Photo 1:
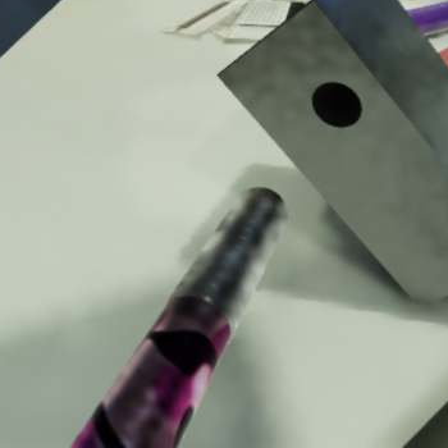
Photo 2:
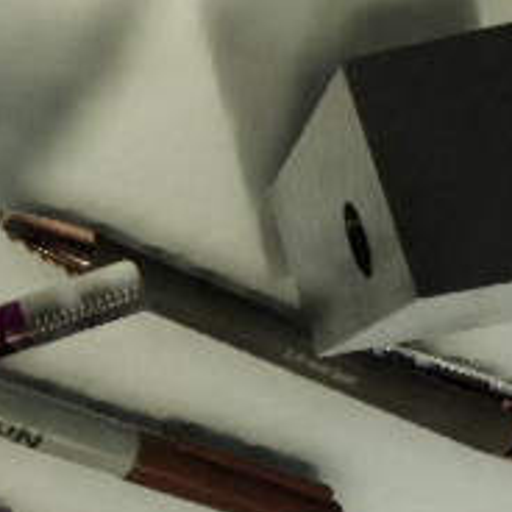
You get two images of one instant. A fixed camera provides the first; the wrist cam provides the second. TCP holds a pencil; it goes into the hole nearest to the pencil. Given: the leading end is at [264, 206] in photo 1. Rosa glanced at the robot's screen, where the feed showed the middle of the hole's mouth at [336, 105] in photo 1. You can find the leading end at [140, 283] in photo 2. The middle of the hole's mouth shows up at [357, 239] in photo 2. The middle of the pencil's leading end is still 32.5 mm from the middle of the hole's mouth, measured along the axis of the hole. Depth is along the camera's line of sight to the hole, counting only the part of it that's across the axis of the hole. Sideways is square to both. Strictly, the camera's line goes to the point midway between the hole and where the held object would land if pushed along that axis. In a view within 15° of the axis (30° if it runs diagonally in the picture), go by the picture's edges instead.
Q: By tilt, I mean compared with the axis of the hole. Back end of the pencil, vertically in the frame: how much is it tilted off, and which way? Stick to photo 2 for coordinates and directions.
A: 8°, down
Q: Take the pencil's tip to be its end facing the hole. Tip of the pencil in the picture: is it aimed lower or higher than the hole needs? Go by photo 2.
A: higher
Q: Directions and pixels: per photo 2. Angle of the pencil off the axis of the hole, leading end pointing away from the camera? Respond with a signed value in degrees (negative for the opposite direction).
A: 2
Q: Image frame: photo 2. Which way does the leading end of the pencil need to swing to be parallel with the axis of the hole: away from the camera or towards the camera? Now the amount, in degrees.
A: towards, 2°
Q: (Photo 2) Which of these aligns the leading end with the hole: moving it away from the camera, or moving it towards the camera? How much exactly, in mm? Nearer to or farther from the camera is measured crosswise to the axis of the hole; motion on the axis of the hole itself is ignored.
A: away, 1.9 mm
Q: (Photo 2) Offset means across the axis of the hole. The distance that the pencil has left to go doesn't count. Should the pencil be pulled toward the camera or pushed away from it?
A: pushed
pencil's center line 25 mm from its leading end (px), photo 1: [157, 391]
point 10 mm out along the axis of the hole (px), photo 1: [321, 131]
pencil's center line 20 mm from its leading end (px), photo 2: [17, 325]
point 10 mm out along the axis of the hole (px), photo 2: [288, 253]
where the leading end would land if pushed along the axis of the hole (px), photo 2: [360, 239]
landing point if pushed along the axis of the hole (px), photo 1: [332, 98]
